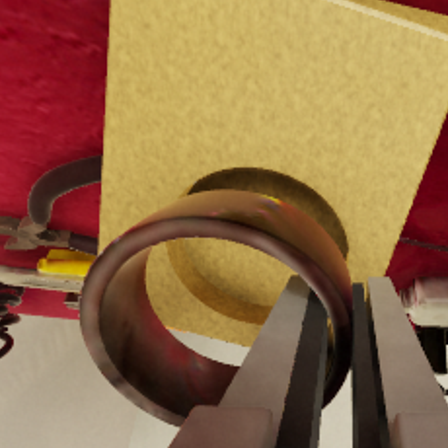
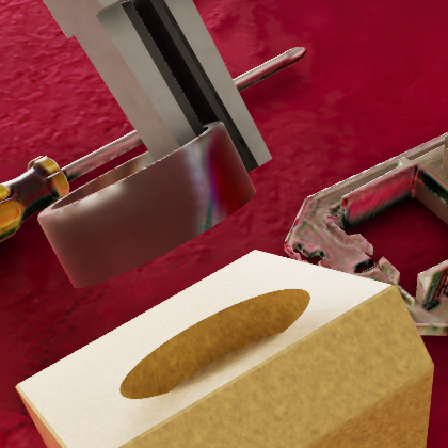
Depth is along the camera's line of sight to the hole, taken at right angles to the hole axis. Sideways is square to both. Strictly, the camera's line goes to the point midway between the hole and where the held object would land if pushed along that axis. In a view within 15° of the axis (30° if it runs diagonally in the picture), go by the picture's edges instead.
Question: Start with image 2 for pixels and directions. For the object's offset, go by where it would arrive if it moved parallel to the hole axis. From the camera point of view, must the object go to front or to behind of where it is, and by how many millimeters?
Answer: To front, 3 mm

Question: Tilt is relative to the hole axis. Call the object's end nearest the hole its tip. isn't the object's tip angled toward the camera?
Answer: yes
